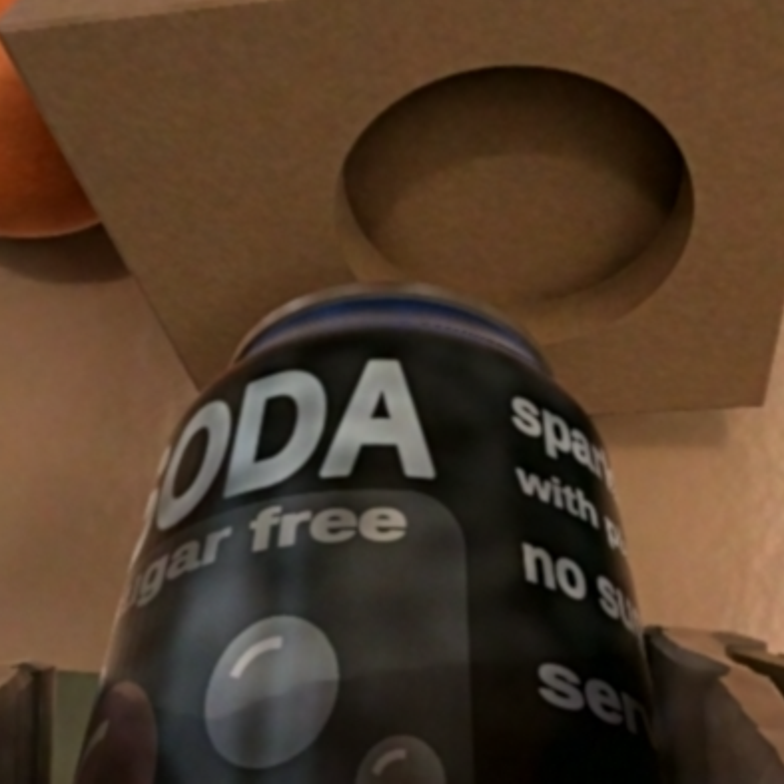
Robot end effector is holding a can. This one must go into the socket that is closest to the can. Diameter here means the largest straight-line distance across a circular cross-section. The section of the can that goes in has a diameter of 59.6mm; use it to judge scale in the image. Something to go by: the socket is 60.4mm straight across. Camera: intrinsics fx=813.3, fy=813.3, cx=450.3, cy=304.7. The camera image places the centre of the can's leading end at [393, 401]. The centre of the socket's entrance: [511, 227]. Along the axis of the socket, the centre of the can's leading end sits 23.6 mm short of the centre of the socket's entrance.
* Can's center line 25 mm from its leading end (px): [387, 534]
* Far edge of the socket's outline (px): [497, 346]
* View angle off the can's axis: 49 degrees
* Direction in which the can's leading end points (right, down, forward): [-0.02, -0.68, 0.74]
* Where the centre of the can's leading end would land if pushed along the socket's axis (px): [405, 301]
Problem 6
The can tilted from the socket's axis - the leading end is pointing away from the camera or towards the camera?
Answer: Away
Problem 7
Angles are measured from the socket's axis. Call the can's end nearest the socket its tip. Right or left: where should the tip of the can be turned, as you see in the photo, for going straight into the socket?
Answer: right
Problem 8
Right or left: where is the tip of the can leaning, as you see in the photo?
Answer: left
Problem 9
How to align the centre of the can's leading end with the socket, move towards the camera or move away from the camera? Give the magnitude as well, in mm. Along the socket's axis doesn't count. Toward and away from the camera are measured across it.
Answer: 19 mm towards
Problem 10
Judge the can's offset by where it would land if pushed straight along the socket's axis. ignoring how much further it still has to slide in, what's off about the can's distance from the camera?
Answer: it's too far
